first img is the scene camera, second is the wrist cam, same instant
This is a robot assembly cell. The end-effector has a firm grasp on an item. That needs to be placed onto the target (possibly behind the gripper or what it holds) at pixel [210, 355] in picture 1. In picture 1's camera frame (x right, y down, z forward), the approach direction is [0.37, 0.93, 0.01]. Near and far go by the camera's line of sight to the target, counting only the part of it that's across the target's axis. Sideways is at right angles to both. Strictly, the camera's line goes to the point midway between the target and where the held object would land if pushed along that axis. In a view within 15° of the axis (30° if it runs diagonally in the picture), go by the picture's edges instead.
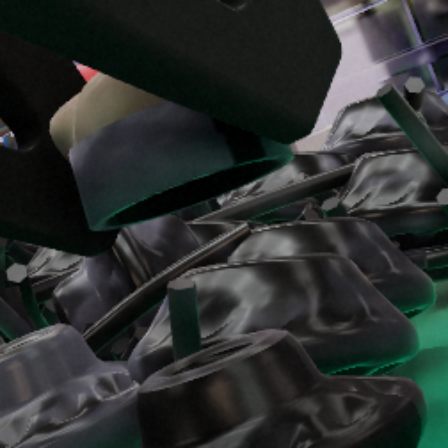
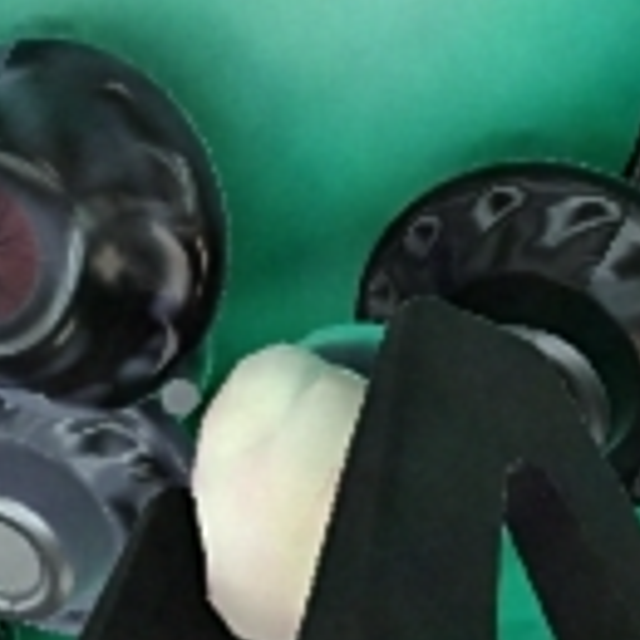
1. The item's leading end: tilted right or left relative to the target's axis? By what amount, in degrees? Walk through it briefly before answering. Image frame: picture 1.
Leading end at (192, 193)
10 mm back along its center line: (163, 112)
If it were straight, that would be at (160, 112)
The difference has a component of 2.7 px right
At about 8.68 px/mm, that's 2.7 / 8.68 = 0.3 mm
Its rear end leans asin(0.3 / 10) = 2° that way, so its leading end points left
=> 2° left

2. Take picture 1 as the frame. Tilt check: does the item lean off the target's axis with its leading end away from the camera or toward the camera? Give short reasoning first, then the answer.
If it were straight, the item would be seen about 88° from end-on
It's seen about 97° from end-on
Its rear end leans 97 - 88 = 9° away from the camera, so its leading end points toward the camera
=> Toward

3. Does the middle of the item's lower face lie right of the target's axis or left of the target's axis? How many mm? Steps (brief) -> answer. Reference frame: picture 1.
Leading end at (192, 193), target at (210, 355)
Gap along the axis ≈ 17.3 mm
Pushed straight on, it lands at (247, 332)
Its miss has a component of 43.0 px right
Scale that way ≈ 8.86 px/mm
Offset = 43.0 / 8.86 = 4.9 mm
=> 4.9 mm right

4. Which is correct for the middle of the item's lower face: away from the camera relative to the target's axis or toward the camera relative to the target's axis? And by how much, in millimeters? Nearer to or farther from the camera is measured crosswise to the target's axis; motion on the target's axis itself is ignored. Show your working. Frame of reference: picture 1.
Picture 1: leading end at (192, 193), target at (210, 355)
Picture 2: leading end at (388, 452), target at (516, 410)
Let g be the gap along the axis, d the offset away from picture 1's camera, and s the offset to the right in picture 1
s ≈ 4.9 mm
In picture 1 it looks 18.0 mm out along the axis: 0.99 g + 0.12 d = 18.0
In picture 2 it looks -8.5 mm across the axis (right is positive): -0.94 d - 0.34 s = -8.5
Solving: g = 17.3 mm, d = 7.3 mm
=> 7.3 mm away
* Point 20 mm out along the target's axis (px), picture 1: (144, 188)
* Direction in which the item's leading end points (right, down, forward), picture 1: [0.33, 0.93, -0.15]
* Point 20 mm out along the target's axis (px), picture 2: (460, 529)
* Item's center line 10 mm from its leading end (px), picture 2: (333, 510)
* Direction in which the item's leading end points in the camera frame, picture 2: [0.44, -0.41, 0.80]
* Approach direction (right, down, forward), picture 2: [0.29, -0.47, 0.83]
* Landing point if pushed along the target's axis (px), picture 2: (442, 356)

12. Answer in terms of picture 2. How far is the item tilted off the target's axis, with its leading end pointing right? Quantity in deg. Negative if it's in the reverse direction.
9

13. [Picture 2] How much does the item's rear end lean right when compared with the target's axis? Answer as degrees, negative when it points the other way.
-9

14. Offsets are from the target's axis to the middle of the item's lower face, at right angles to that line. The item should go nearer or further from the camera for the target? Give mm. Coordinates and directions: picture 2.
Further, 1.7 mm.

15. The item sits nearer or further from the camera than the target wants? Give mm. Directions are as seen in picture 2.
Nearer, 1.7 mm.
